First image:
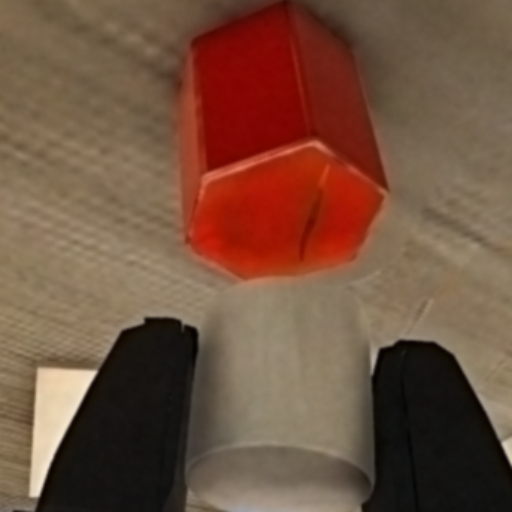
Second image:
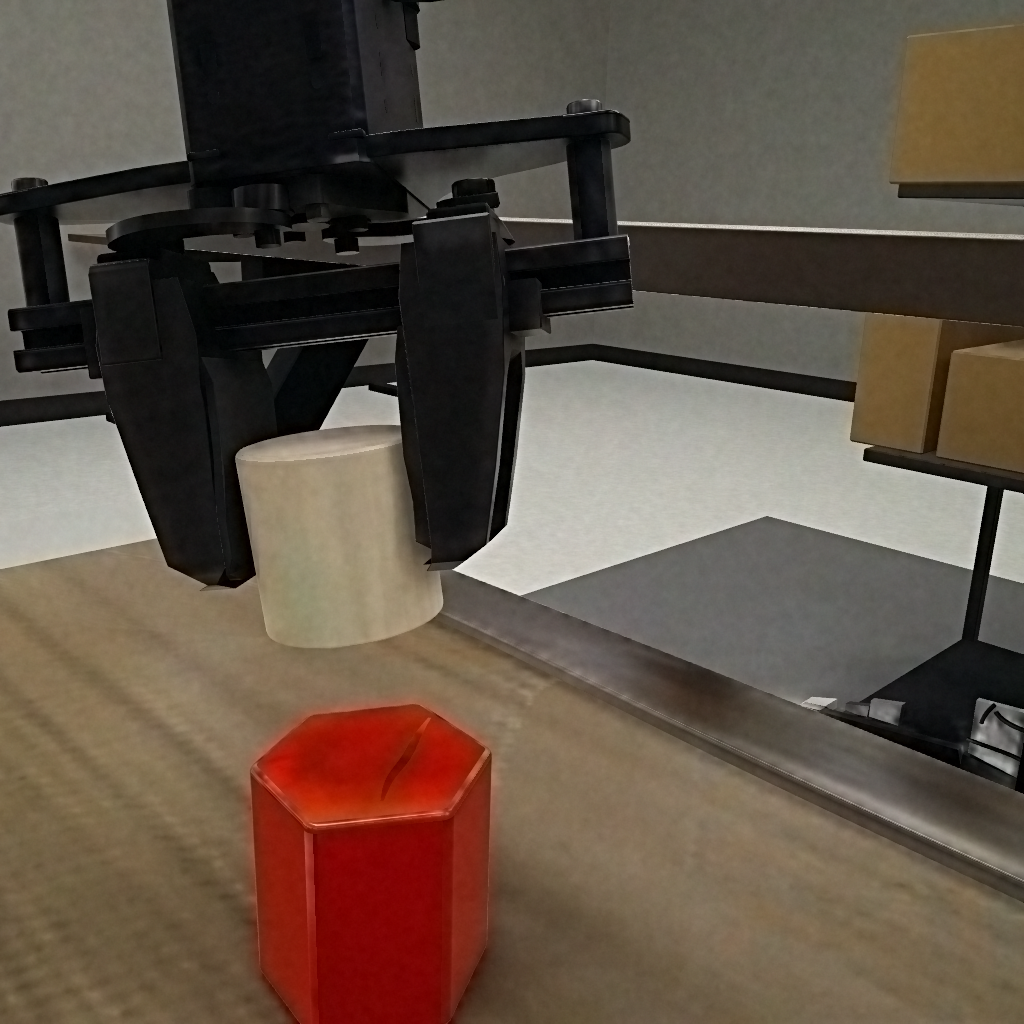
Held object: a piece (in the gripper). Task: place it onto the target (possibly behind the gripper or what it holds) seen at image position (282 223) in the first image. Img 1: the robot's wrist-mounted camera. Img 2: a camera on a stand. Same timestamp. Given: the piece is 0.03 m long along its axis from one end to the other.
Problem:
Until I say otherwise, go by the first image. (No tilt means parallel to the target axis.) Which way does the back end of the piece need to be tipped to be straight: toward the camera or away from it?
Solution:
The back end needs to be tipped away from the camera.
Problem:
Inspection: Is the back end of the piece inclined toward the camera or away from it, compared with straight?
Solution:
The back end is inclined 3° toward the camera.
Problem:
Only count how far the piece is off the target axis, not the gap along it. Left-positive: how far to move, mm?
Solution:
-2 mm
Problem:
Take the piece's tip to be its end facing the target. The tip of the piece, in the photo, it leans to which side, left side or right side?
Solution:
right
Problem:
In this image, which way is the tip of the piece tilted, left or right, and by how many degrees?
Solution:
Right, 8 degrees
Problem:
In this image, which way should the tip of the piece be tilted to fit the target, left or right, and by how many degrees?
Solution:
Left, 8 degrees
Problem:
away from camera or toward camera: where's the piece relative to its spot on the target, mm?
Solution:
toward camera, 2 mm
